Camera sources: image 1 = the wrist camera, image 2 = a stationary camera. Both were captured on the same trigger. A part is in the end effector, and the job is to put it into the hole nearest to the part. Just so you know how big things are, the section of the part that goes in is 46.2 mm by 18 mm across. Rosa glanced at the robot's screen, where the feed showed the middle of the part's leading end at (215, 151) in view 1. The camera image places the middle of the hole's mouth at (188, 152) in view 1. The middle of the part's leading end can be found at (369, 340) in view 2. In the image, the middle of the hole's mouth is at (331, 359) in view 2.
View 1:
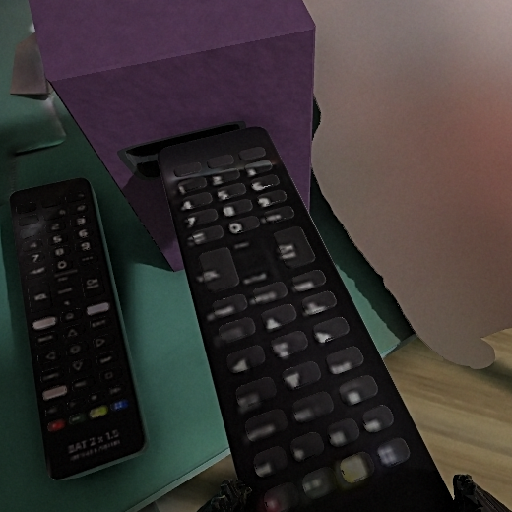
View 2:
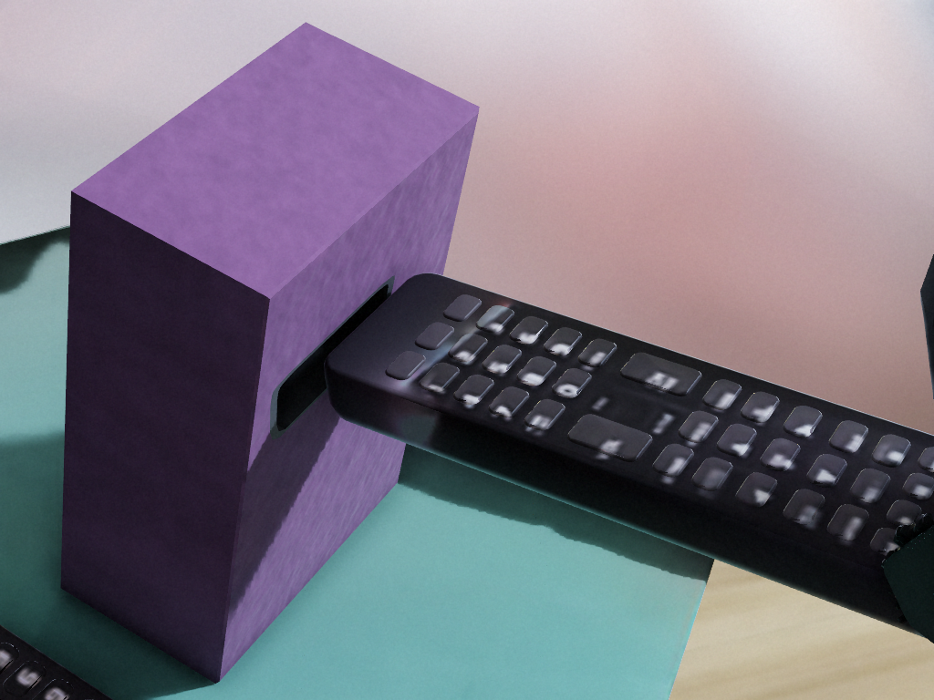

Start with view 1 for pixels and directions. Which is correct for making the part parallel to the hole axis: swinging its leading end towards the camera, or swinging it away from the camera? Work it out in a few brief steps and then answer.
If it were straight, the part would be seen about 47° from end-on
It's seen about 35° from end-on
Its back end leans 47 - 35 = 12° towards the camera, so its leading end points away from the camera
Answer: towards
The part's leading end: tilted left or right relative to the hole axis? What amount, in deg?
1° right
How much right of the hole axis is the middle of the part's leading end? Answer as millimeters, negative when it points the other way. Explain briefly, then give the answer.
Leading end at (215, 151), hole at (188, 152)
Gap along the axis ≈ 3.8 mm
Pushed straight in, it lands at (212, 144)
Its miss has a component of 25.4 px right
Scale that way ≈ 2.37 px/mm
Offset = 25.4 / 2.37 = 10.7 mm
Answer: +10.7
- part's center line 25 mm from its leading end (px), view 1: (229, 188)
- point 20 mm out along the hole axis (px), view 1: (201, 189)
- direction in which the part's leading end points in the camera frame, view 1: [-0.37, -0.79, 0.49]
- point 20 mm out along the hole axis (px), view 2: (403, 398)
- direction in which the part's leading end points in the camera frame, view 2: [-0.86, -0.30, 0.41]
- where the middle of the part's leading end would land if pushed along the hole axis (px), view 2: (356, 333)
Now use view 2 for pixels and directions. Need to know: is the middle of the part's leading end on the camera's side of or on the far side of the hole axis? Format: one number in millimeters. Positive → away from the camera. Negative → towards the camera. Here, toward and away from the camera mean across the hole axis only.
+6.8
